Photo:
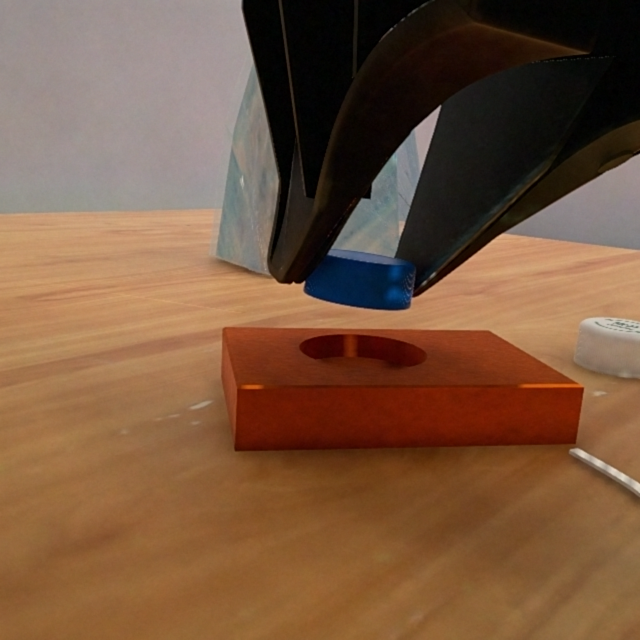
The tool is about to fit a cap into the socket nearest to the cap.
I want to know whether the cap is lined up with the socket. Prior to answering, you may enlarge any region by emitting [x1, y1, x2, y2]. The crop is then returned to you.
[220, 130, 520, 430]
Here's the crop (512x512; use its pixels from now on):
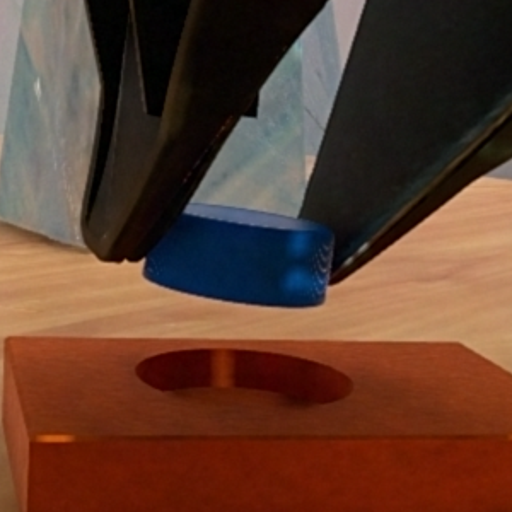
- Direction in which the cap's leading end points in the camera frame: [-0.14, 0.97, 0.19]
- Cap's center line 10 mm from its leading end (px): [242, 227]
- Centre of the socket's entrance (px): [244, 375]
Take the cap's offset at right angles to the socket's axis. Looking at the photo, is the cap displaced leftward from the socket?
Yes
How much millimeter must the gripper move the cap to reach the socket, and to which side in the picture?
2.9 mm to the right
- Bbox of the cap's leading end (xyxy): [141, 269, 324, 308]
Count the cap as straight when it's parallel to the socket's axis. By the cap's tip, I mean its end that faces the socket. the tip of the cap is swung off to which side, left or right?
left
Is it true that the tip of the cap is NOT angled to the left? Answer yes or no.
no
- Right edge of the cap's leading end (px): [325, 301]
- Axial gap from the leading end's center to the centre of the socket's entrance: 14.3 mm
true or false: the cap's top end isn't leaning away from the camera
false
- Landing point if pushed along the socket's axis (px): [227, 372]
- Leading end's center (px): [233, 287]
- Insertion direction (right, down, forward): [-0.06, 0.97, 0.22]
